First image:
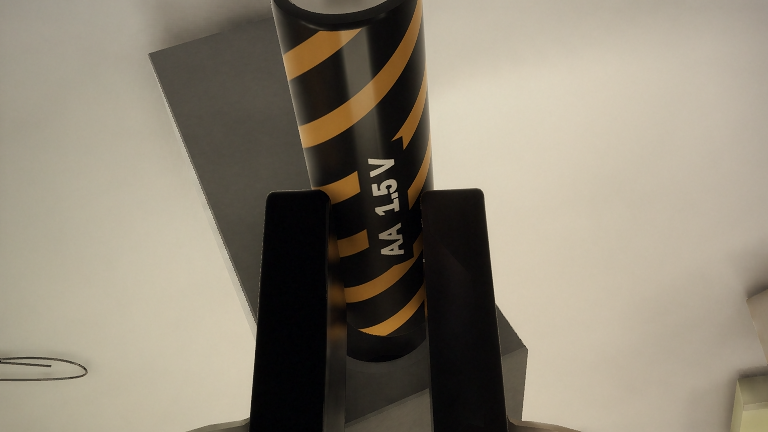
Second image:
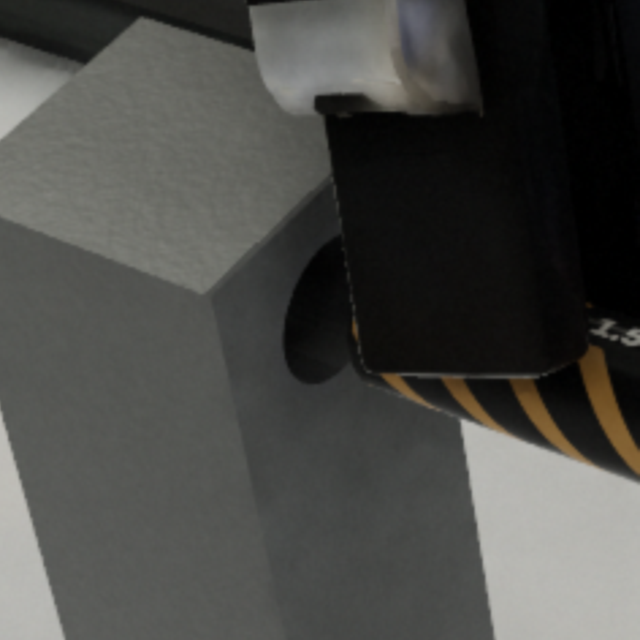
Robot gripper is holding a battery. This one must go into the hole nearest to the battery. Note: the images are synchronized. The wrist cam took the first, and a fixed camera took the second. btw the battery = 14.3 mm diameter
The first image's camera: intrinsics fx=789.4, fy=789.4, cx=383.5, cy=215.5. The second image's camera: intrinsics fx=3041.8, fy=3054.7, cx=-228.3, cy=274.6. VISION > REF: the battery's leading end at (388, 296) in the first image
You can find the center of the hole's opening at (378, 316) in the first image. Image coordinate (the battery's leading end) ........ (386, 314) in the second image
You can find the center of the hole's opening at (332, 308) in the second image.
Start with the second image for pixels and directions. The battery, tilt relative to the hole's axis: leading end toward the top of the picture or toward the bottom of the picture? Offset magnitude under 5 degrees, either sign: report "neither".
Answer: neither
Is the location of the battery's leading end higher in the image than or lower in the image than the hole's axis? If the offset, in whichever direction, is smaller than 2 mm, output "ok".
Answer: ok
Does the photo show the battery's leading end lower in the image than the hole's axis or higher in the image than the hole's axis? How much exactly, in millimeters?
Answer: higher, 1 mm
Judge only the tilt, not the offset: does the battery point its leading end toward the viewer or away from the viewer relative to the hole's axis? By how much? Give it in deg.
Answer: 0 degrees
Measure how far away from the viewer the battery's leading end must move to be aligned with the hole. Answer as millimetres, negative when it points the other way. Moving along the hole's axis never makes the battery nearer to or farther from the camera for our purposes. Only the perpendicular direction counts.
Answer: 3
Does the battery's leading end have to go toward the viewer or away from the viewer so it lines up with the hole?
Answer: away
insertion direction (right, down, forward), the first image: [0.08, 0.69, 0.72]
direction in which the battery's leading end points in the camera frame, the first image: [0.09, 0.68, 0.73]
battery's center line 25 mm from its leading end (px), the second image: (609, 390)
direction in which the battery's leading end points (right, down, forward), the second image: [-0.70, -0.28, 0.66]
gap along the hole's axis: 8 mm
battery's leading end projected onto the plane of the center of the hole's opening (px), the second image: (323, 290)
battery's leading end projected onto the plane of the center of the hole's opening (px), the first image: (392, 329)
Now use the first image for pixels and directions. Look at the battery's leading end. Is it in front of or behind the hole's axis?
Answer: in front
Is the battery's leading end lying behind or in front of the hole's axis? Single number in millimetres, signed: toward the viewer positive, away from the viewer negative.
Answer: 3
